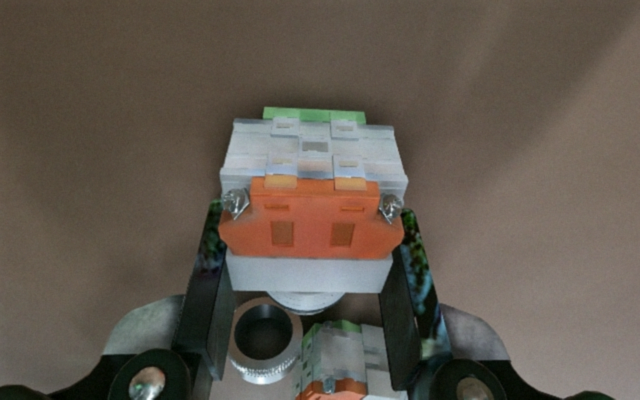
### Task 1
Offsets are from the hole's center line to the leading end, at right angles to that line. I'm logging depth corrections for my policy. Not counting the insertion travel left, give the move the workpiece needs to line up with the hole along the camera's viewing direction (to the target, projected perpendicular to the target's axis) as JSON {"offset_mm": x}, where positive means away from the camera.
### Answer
{"offset_mm": -0.6}
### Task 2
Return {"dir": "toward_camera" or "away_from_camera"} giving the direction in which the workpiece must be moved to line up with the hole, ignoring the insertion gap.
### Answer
{"dir": "toward_camera"}
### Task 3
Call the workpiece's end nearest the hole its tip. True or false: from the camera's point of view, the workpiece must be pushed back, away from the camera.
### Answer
False
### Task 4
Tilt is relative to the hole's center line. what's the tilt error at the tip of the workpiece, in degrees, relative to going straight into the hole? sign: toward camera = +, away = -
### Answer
-4°
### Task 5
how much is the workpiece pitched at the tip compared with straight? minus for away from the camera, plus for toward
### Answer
-4°
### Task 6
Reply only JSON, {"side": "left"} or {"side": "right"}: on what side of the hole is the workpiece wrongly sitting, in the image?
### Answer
{"side": "right"}
